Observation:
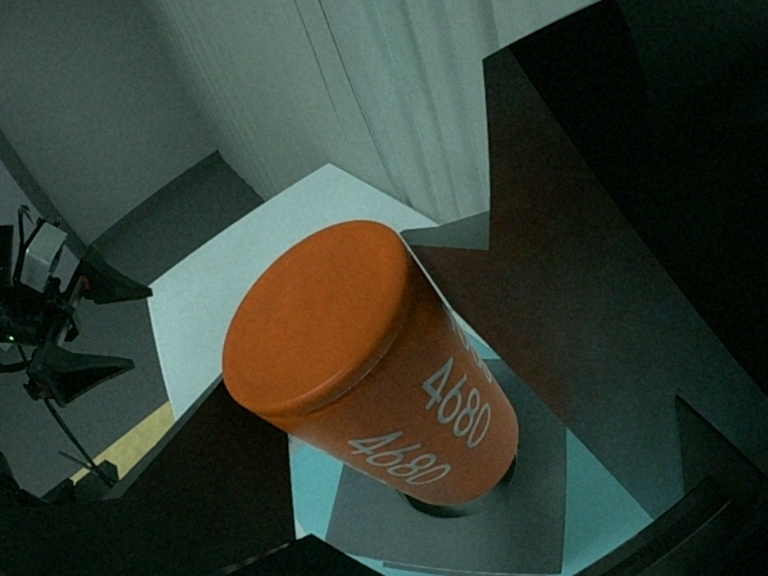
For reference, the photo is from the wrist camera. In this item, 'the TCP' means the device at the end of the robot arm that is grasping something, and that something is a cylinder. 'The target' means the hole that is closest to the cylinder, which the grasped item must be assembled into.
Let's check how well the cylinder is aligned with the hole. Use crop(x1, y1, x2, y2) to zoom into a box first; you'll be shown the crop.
crop(200, 166, 610, 576)
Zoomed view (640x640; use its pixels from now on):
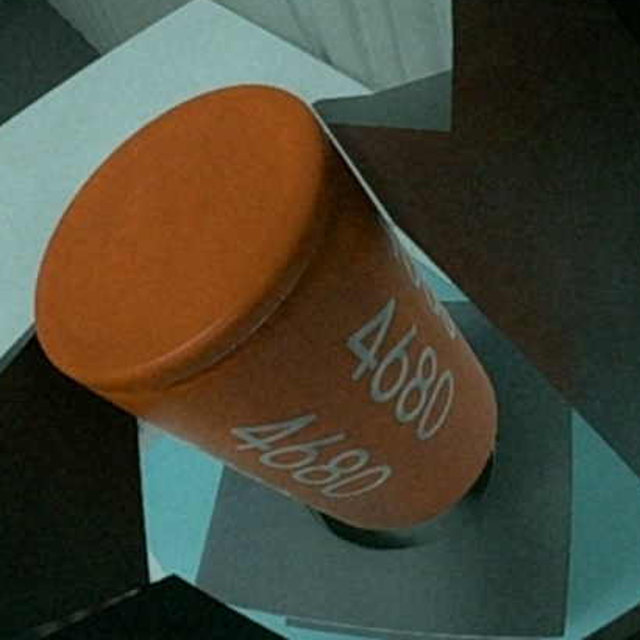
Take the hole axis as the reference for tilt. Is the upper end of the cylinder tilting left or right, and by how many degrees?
Left, 13 degrees
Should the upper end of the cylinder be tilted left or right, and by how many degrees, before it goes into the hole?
Right, 13 degrees
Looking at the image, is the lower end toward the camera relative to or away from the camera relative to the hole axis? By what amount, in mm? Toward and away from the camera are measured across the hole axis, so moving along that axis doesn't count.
Toward, 3 mm
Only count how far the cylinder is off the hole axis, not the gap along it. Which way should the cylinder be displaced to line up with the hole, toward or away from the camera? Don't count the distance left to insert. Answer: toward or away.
away
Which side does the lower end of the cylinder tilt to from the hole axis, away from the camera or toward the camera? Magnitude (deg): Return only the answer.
Toward, 5 degrees
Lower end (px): [393, 428]
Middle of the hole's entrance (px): [393, 452]
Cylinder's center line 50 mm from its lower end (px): [277, 324]
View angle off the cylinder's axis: 29 degrees
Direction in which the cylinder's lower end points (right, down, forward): [0.49, 0.61, 0.62]
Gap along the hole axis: 24 mm
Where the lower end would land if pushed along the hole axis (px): [405, 459]
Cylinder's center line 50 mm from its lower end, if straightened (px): [350, 314]
